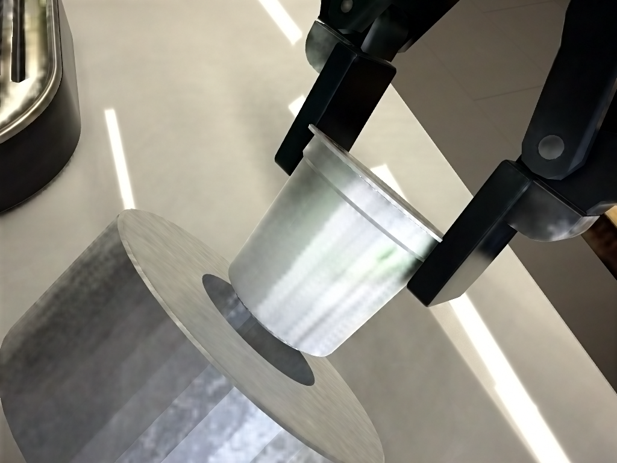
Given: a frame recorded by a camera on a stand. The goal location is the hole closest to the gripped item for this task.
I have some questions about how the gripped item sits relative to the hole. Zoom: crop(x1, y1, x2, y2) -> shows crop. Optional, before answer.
crop(120, 133, 450, 463)
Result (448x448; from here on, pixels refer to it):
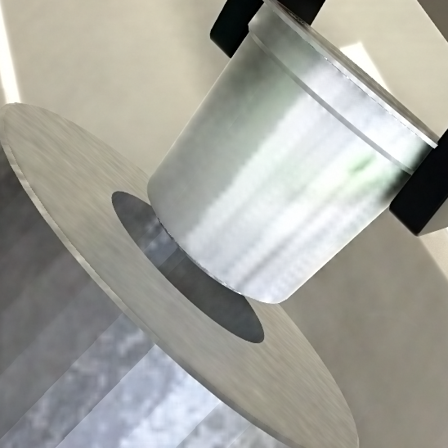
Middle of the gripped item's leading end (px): (213, 242)
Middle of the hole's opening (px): (189, 264)
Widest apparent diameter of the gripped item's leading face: 177 px
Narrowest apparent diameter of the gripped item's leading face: 60 px
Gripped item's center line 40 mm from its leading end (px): (345, 90)
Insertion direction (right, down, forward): [-0.69, 0.72, 0.03]
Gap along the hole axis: 0.0063 m
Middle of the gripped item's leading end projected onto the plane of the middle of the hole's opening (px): (191, 265)
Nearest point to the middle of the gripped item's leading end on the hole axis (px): (211, 241)
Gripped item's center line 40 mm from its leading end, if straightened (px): (353, 98)
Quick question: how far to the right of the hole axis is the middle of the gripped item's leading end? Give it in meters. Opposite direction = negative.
0.0005
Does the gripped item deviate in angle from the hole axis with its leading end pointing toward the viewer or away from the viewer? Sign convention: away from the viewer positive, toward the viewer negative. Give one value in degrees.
9
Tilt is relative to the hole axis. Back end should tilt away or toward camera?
away
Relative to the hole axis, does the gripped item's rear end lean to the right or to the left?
Left
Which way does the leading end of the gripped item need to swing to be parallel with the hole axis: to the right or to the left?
Left
